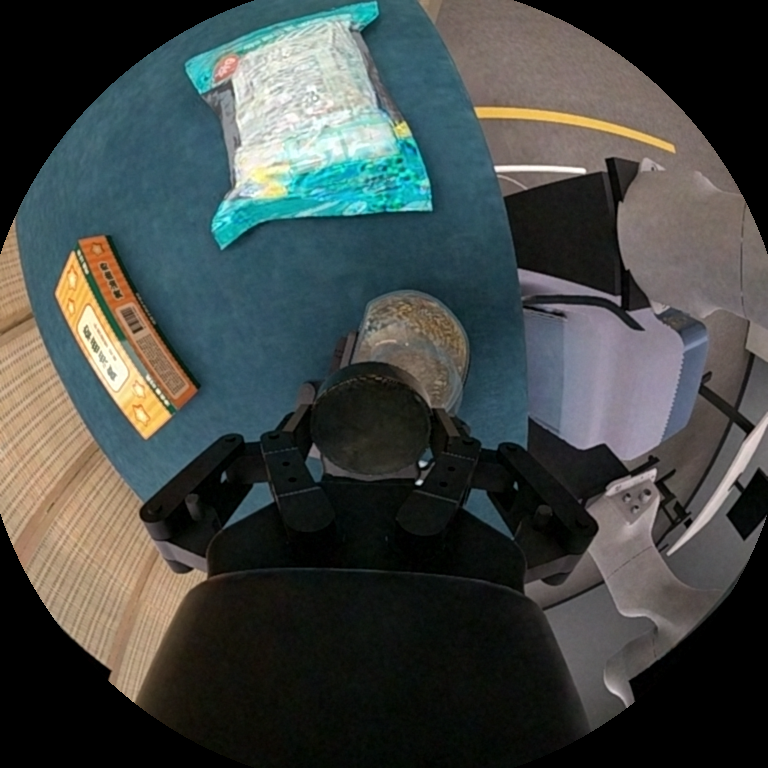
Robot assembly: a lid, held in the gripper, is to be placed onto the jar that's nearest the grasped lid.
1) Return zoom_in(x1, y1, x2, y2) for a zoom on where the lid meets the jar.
zoom_in(190, 240, 510, 560)
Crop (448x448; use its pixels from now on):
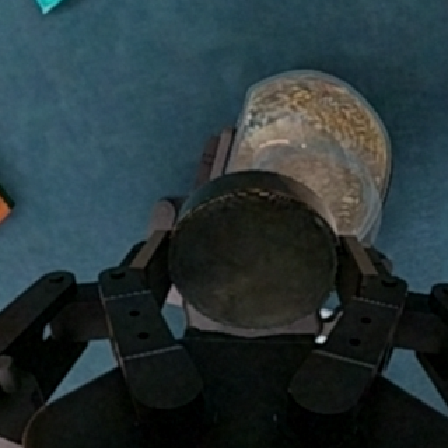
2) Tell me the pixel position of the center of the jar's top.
(309, 222)
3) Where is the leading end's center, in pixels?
(255, 243)
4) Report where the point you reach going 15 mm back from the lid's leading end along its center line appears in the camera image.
(254, 266)
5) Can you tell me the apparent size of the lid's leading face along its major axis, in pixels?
162 px
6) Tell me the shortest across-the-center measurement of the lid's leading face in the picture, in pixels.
134 px
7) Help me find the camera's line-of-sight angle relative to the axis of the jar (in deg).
31°
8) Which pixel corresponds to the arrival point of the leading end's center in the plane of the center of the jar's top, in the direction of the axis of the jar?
(255, 237)
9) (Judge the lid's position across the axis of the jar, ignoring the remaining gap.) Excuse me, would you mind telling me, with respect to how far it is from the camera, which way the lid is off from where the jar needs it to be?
Too far from the camera
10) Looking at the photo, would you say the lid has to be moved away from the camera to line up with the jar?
No
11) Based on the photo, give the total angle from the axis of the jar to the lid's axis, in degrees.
1°
